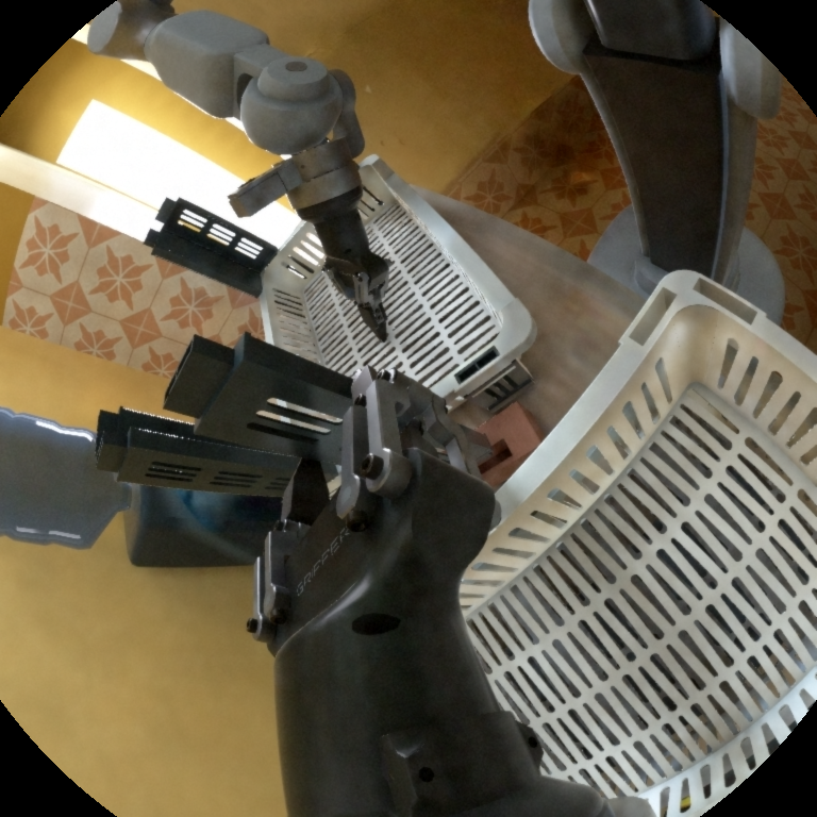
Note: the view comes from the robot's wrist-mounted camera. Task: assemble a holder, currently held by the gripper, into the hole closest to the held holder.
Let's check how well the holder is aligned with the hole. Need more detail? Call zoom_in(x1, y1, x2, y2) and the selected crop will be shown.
zoom_in(270, 340, 530, 600)
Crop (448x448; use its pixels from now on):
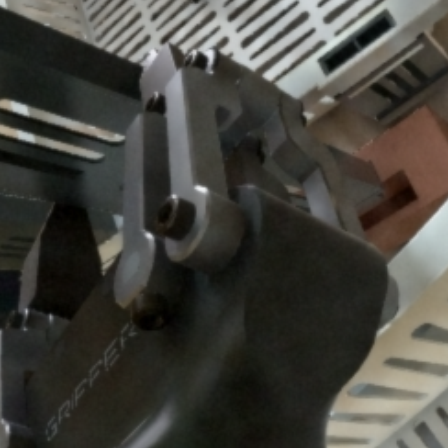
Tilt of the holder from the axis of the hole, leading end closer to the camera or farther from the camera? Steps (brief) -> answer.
Leading end at (349, 209)
50 mm back along its center line: (291, 194)
If it were straight, that would be at (299, 199)
The difference has a component of 8.7 px farther from the camera
At about 2.06 px/mm, that's 8.7 / 2.06 = 4.2 mm
Its tail end leans asin(4.2 / 50) = 5° that way, so its leading end points closer to the camera
=> Closer
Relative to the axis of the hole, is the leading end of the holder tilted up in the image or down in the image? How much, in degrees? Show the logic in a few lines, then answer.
Leading end at (349, 209)
50 mm back along its center line: (291, 194)
If it were straight, that would be at (299, 199)
The difference has a component of 3.7 px up in the image
At about 2.39 px/mm, that's 3.7 / 2.39 = 1.5 mm
Its tail end leans asin(1.5 / 50) = 2° that way, so its leading end points down in the image
=> 2° down
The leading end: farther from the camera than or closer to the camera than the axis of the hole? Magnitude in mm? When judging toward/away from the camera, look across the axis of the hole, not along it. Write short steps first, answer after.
Leading end at (349, 209), hole at (363, 212)
Gap along the axis ≈ 4.1 mm
Pushed straight in, it lands at (352, 210)
Its miss has a component of 11.2 px farther from the camera
Scale that way ≈ 1.84 px/mm
Offset = 11.2 / 1.84 = 6.1 mm
=> 6.1 mm farther
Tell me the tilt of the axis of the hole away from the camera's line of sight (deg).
24
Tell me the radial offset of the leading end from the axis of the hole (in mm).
6.1
